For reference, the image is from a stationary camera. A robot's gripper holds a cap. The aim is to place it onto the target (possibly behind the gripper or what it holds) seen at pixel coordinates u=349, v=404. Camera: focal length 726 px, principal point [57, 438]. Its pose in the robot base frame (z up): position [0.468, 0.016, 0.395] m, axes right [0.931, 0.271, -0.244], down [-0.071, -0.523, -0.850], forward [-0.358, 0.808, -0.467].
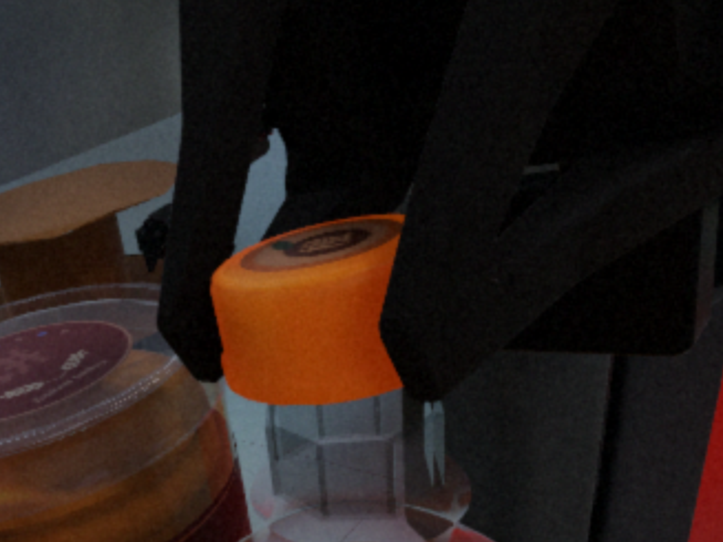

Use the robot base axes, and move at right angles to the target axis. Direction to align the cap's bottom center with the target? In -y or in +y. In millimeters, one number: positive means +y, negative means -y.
2.1

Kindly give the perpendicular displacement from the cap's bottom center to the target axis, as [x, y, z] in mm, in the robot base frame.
[1.4, 2.1, 0.0]

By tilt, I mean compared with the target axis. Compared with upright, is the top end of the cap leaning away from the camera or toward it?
away

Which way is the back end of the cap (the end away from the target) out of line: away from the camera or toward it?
Away from the camera

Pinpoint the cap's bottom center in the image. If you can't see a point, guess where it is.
[335, 355]

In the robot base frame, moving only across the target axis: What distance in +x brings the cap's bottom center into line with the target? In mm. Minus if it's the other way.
1.4

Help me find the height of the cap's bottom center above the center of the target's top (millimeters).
9.3 mm

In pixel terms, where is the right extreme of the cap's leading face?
[459, 335]

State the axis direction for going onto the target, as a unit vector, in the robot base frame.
[0.00, 0.00, -1.00]

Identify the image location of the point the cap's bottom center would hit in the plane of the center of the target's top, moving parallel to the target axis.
[339, 411]

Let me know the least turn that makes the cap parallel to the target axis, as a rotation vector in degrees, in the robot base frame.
[3, 4, 0]
